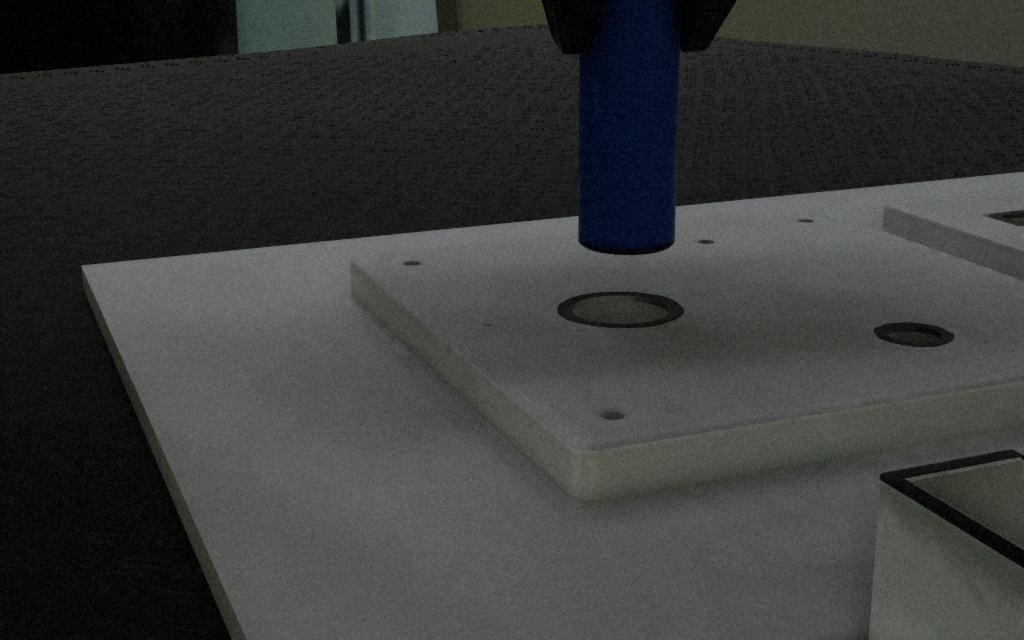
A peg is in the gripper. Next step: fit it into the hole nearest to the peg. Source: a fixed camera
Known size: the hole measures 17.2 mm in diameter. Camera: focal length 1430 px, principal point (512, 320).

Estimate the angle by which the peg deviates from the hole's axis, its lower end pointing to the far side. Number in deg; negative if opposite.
0.8
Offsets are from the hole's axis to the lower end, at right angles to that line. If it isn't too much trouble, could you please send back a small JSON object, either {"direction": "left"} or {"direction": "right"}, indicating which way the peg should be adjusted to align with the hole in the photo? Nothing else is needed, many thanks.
{"direction": "left"}
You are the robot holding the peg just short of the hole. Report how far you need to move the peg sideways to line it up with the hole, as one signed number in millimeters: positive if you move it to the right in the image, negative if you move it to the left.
-0.9 mm
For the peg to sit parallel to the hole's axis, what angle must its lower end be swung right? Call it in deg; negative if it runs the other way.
0.0
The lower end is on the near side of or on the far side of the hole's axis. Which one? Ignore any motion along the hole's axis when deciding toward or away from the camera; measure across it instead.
near side
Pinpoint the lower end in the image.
(626, 243)
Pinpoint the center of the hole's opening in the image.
(620, 309)
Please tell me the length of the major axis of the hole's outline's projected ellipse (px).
99 px
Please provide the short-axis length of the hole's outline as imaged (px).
28 px
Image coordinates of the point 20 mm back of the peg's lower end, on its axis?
(628, 125)
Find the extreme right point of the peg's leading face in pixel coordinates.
(674, 243)
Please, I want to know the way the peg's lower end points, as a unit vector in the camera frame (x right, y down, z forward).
[0.01, 0.95, 0.31]
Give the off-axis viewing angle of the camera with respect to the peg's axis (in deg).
75.2°
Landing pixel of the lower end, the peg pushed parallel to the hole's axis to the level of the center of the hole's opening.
(625, 314)
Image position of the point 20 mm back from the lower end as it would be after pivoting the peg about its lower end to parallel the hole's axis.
(628, 125)
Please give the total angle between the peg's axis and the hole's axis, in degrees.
0.8°
